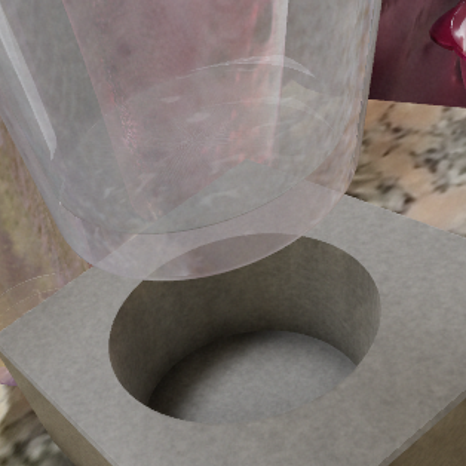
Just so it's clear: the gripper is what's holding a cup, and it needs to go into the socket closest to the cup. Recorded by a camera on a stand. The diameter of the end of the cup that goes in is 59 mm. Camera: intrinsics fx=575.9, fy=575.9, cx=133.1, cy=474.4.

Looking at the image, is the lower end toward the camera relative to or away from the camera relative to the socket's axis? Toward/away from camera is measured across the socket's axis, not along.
Away

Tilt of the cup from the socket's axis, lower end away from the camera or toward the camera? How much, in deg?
Away, 3°

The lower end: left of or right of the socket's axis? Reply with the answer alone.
Left

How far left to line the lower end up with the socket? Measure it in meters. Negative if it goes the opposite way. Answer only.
-0.0024
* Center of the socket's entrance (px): (236, 317)
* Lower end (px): (200, 183)
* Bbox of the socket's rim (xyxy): [109, 233, 380, 423]
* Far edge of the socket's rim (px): (221, 239)
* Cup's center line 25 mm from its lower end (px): (173, 30)
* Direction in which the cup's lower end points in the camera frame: [0.26, 0.50, 0.82]
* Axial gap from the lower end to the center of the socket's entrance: 0.0326 m
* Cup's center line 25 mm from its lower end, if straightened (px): (172, 26)
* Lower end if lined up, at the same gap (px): (213, 182)
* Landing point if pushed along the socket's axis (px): (225, 317)
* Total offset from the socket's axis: 0.0026 m
